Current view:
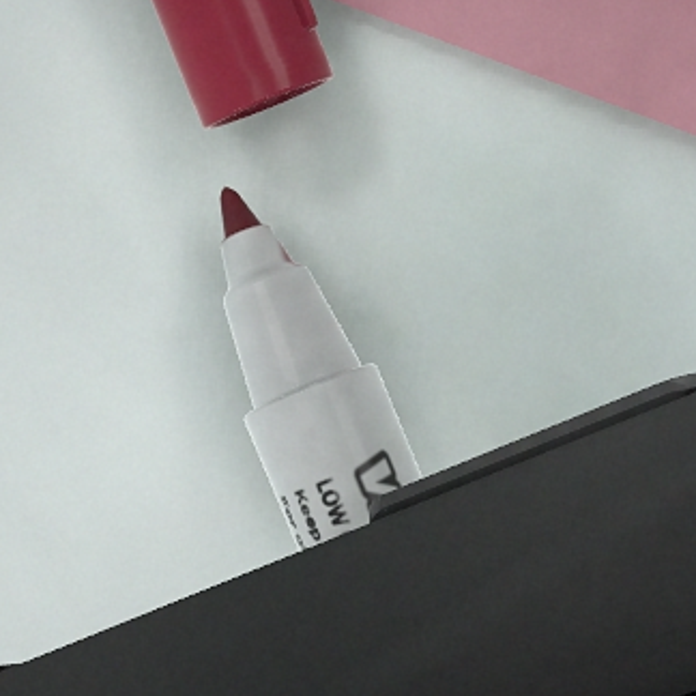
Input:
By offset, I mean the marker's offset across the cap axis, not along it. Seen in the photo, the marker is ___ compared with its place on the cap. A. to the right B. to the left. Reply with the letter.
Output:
B
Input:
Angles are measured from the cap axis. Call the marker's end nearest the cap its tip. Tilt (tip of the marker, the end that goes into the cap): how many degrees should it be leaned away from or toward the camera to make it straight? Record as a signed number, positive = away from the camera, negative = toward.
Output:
-15°
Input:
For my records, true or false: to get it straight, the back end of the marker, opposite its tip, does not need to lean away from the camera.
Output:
False
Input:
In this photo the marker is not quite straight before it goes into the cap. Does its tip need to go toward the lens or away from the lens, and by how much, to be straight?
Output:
Toward the lens, 15°
